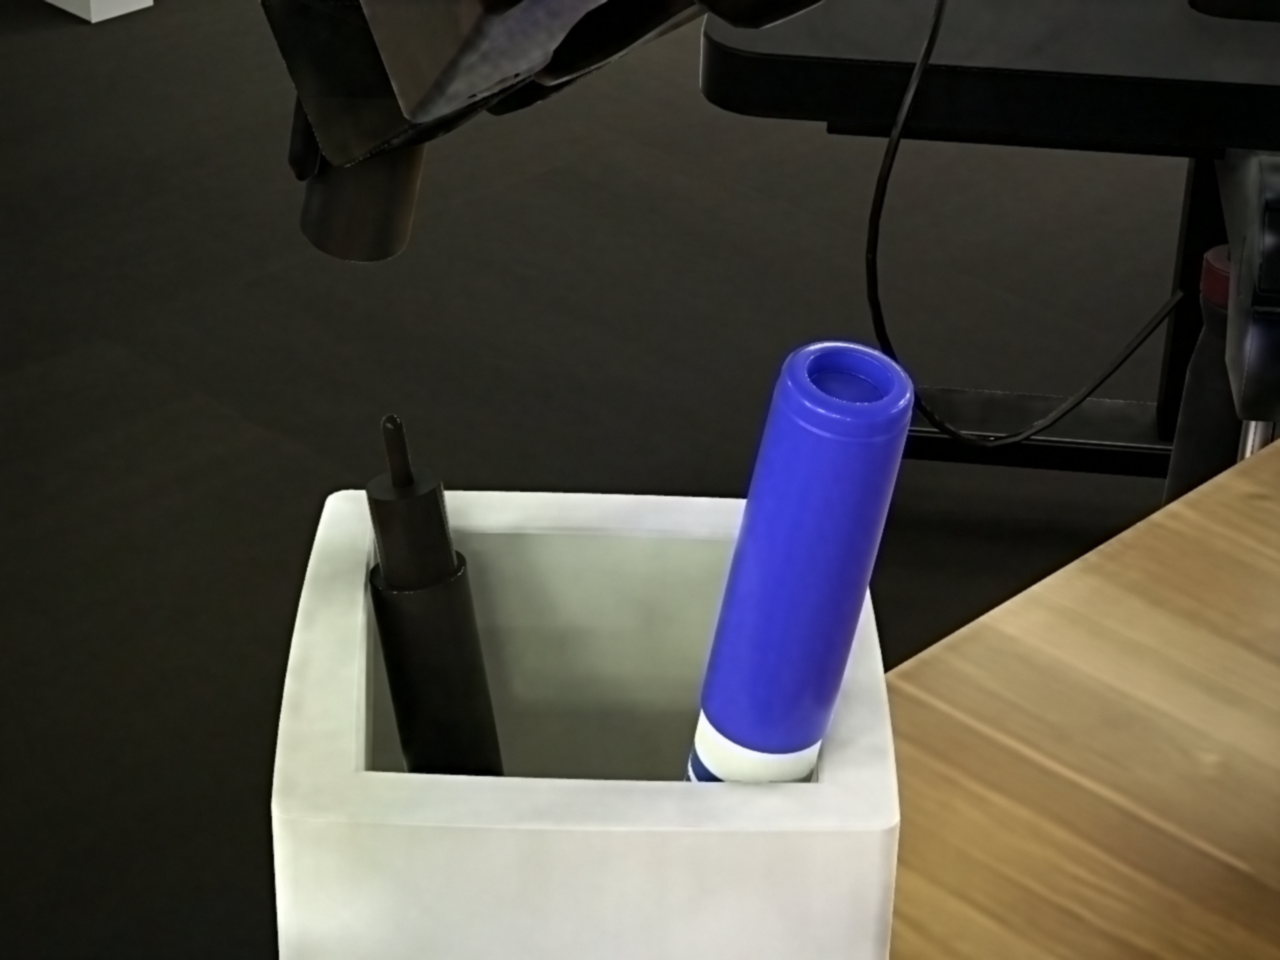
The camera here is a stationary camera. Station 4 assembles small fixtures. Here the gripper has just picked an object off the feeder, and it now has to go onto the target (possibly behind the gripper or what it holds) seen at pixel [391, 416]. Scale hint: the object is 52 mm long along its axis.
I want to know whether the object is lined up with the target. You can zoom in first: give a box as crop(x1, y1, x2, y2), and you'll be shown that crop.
crop(160, 50, 580, 470)
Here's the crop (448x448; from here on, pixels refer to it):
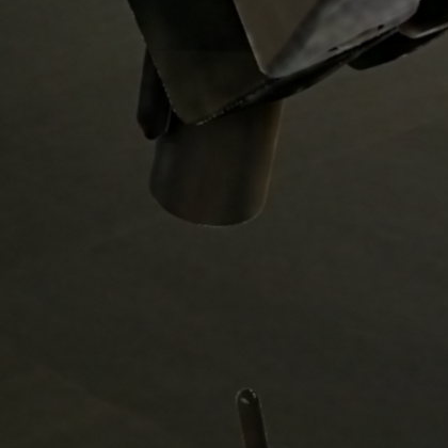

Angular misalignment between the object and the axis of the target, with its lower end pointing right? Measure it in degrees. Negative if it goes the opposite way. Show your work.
Lower end at [206, 193]
10 mm back along its center line: [220, 114]
If it were straight, that would be at [204, 106]
The difference has a component of 15.6 px right
At about 9.7 px/mm, that's 15.6 / 9.7 = 1.6 mm
Its top leans asin(1.6 / 10) = 9° that way, so its lower end points left
So: -9

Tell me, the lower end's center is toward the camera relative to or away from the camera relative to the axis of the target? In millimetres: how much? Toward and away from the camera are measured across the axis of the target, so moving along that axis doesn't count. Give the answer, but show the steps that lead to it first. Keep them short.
Lower end at [206, 193], target at [247, 391]
Gap along the axis ≈ 24.5 mm
Pushed straight on, it lands at [211, 397]
Its miss has a component of 5.7 px toward the camera
Scale that way ≈ 4.38 px/mm
Offset = 5.7 / 4.38 = 1.3 mm
So: toward, 1.3 mm

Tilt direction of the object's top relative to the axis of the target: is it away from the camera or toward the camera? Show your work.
If it were straight, the object would be seen about 65° from end-on
It's seen about 56° from end-on
Its top leans 65 - 56 = 9° toward the camera, so its lower end points away from the camera
So: toward
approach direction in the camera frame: [-0.03, 0.87, 0.50]
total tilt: 13°
